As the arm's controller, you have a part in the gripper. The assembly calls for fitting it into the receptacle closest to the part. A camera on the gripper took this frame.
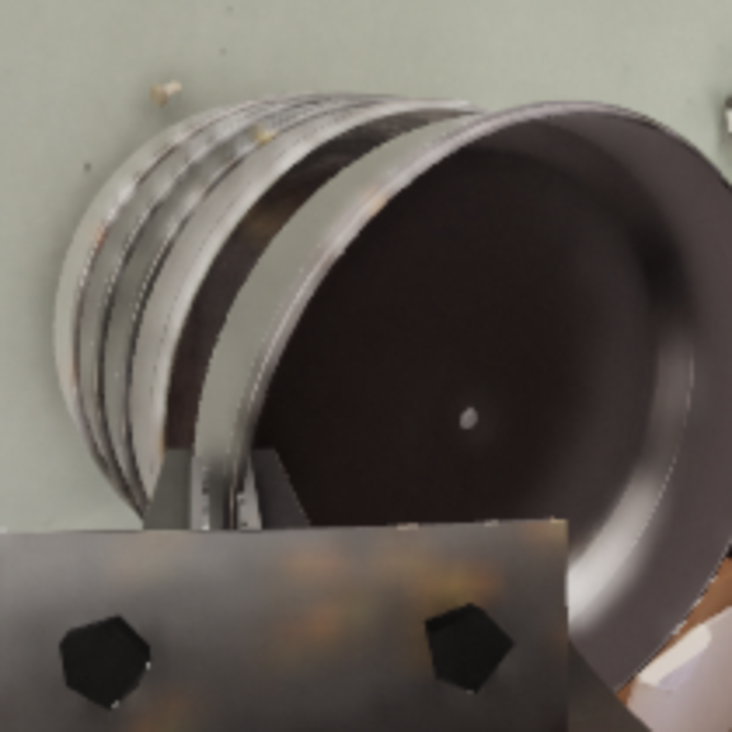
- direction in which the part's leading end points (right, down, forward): [-0.49, -0.26, 0.84]
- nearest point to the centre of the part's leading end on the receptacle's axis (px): [471, 416]
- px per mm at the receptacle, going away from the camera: 2.7
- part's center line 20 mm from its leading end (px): [514, 442]
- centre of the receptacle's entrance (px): [426, 395]
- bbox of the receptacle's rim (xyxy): [164, 109, 604, 641]
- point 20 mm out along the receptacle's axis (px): [476, 418]
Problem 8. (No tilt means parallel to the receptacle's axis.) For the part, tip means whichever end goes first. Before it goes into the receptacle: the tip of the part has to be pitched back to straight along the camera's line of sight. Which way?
Toward the lens
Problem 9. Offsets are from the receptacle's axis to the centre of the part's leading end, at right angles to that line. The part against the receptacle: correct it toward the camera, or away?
away
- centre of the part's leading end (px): [465, 417]
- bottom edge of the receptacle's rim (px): [309, 641]
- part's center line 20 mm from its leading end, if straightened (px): [521, 443]
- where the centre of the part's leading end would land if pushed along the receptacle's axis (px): [419, 395]
